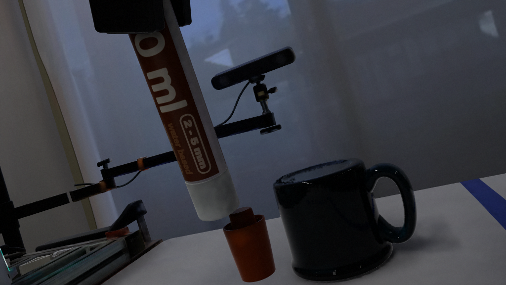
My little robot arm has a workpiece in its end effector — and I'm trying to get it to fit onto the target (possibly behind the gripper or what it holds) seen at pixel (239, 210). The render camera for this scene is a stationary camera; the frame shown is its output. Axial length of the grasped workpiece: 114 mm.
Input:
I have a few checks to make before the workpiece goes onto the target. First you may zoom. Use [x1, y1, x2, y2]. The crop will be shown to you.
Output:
[180, 130, 300, 250]
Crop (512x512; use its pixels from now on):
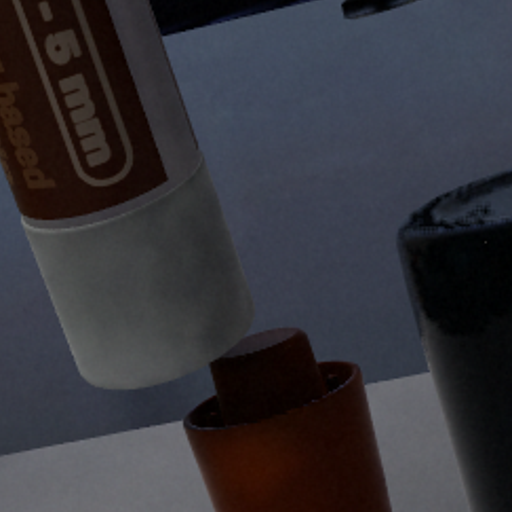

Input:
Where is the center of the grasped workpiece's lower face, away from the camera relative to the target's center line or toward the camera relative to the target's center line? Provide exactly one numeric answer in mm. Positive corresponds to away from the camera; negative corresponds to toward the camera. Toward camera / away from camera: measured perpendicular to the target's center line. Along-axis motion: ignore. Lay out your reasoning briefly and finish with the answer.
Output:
Bottom at (168, 338), target at (255, 342)
Gap along the axis ≈ 3.7 mm
Pushed straight on, it lands at (179, 375)
Its miss has a component of 8.6 px toward the camera
Scale that way ≈ 2.15 px/mm
Offset = 8.6 / 2.15 = 4.0 mm
So: -4.0

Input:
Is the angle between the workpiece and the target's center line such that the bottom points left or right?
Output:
right

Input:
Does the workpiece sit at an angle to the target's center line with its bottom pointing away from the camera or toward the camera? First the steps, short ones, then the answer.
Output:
If it were straight, the workpiece would be seen about 80° from end-on
It's seen about 65° from end-on
Its upper end leans 80 - 65 = 15° toward the camera, so its bottom points away from the camera
So: away

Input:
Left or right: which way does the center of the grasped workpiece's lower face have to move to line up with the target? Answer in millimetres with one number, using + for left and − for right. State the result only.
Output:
-7.9
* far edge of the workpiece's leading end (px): (158, 301)
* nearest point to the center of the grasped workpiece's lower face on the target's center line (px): (245, 306)
